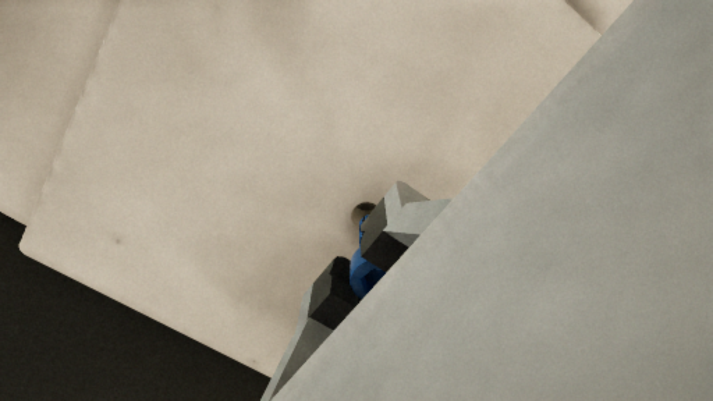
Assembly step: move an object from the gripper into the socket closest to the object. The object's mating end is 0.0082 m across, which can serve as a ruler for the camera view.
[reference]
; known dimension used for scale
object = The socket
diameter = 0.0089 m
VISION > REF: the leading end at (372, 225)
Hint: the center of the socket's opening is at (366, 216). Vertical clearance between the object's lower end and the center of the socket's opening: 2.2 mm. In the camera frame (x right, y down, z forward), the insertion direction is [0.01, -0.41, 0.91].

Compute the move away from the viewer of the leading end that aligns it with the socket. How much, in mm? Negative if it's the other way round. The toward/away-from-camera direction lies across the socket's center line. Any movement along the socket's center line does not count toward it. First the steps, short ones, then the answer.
Leading end at (372, 225), socket at (366, 216)
Gap along the axis ≈ 2.2 mm
Pushed straight in, it lands at (372, 222)
Its miss has a component of 5.9 px away from the viewer
Scale that way ≈ 2.94 px/mm
Offset = 5.9 / 2.94 = 2.0 mm
Final answer: -2.0

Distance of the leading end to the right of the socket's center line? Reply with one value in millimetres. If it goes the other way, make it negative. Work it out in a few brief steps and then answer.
Leading end at (372, 225), socket at (366, 216)
Gap along the axis ≈ 2.2 mm
Pushed straight in, it lands at (372, 222)
Its miss has a component of 5.7 px to the right
Scale that way ≈ 3.3 px/mm
Offset = 5.7 / 3.3 = 1.7 mm
Final answer: +1.7
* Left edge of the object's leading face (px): (359, 226)
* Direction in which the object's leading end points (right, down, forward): [-0.01, -0.41, 0.91]
